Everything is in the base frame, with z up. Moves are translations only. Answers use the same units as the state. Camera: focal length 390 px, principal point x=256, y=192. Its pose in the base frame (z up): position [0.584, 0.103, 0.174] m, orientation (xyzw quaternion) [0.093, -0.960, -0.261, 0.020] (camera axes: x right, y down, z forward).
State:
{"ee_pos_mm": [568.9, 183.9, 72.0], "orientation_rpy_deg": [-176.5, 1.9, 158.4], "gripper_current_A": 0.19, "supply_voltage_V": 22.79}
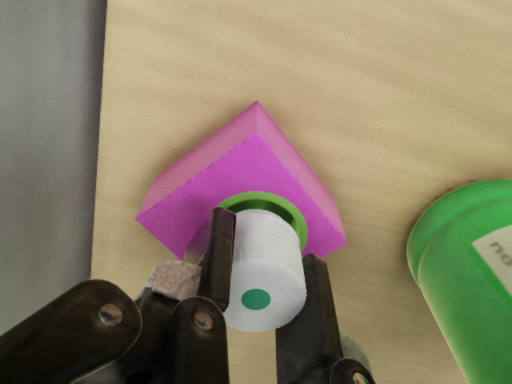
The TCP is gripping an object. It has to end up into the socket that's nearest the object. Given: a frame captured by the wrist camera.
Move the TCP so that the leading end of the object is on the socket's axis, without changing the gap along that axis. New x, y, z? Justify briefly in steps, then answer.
Now at [568.9, 183.9, 72.0]
Move by [-0.8, 2.2, 0.0]
x: 568.9 - 0.8 = 568.1
y: 183.9 + 2.2 = 186.1
z: 72.0 + 0.0 = 72.0
Final answer: [568.1, 186.1, 72.0]
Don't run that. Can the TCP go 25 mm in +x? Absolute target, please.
[593.9, 183.9, 72.0]
